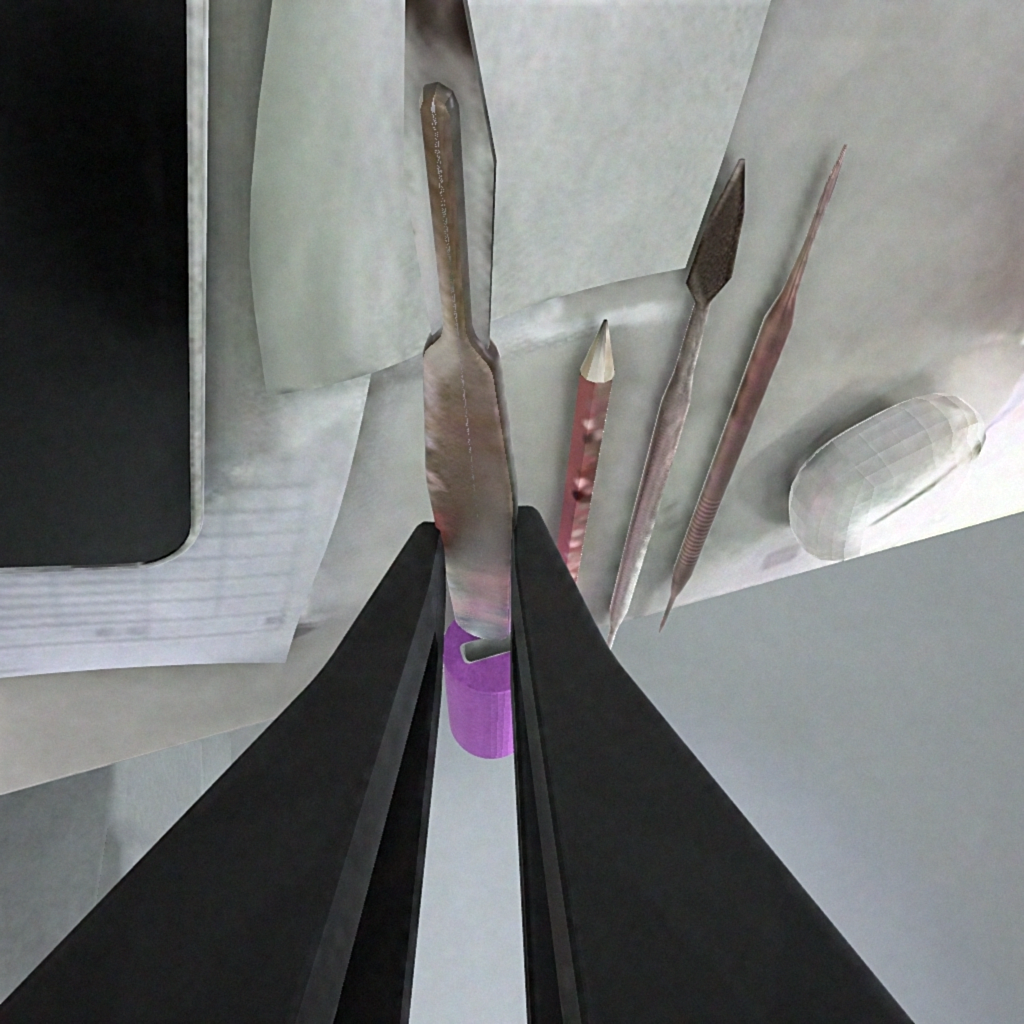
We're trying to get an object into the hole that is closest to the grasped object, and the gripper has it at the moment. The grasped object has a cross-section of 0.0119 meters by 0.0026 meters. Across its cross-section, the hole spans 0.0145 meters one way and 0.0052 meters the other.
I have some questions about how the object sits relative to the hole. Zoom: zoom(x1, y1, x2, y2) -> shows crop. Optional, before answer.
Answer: zoom(360, 450, 670, 760)
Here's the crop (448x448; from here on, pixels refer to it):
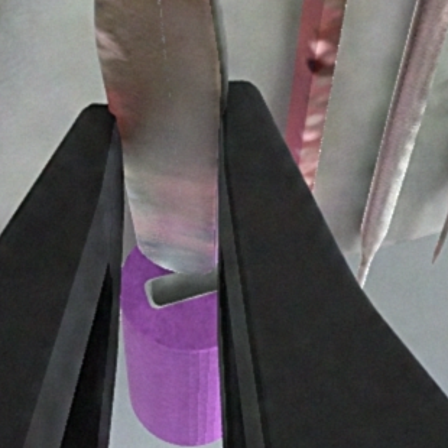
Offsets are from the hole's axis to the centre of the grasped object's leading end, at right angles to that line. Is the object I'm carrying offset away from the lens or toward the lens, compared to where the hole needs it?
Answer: It's offset toward the lens.
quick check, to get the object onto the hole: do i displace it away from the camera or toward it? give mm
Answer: away from the camera, 4 mm
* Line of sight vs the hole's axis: 29 degrees
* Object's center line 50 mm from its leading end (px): (171, 167)
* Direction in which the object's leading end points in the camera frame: [-0.02, 0.38, 0.92]
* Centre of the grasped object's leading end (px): (178, 265)
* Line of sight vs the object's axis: 12 degrees
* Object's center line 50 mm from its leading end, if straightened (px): (177, 46)
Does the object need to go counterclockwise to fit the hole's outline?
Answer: Yes
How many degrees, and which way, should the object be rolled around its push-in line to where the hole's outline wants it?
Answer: 34° counterclockwise.
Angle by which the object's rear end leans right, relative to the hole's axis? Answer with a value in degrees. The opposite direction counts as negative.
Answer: -1
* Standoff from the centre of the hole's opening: 13 mm
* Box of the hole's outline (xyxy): [146, 259, 236, 307]
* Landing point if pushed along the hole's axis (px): (179, 304)
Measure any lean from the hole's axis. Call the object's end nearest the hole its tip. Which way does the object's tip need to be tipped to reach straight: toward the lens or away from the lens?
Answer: Toward the lens, by 18°.
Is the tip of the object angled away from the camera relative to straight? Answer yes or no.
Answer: yes
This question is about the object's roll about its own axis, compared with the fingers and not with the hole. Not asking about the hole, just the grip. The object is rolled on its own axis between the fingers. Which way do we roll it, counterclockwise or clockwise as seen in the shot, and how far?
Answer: Counterclockwise, 15°
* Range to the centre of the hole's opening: 16.5 cm
